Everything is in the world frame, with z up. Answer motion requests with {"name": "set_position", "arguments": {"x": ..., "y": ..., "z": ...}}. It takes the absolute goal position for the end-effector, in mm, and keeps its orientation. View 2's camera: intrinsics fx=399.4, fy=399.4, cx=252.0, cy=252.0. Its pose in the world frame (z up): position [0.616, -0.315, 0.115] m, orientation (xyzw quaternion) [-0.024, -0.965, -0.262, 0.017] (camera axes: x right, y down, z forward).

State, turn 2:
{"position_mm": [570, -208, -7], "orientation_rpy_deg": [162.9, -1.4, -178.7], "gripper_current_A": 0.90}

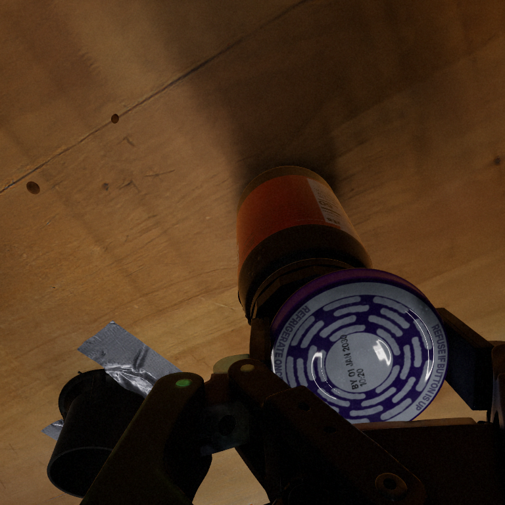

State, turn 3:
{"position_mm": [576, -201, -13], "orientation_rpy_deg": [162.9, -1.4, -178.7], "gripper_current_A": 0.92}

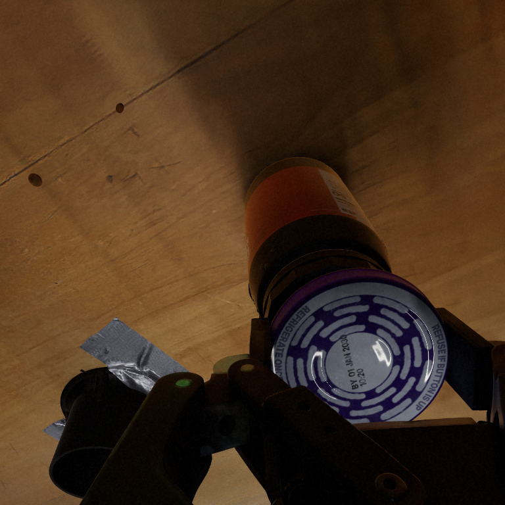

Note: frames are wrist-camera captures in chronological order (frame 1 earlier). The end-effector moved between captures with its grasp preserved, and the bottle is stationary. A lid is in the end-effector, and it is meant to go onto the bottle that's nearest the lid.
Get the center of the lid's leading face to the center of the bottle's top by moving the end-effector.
{"name": "set_position", "arguments": {"x": 578, "y": -196, "z": -35}}
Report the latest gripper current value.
0.92 A
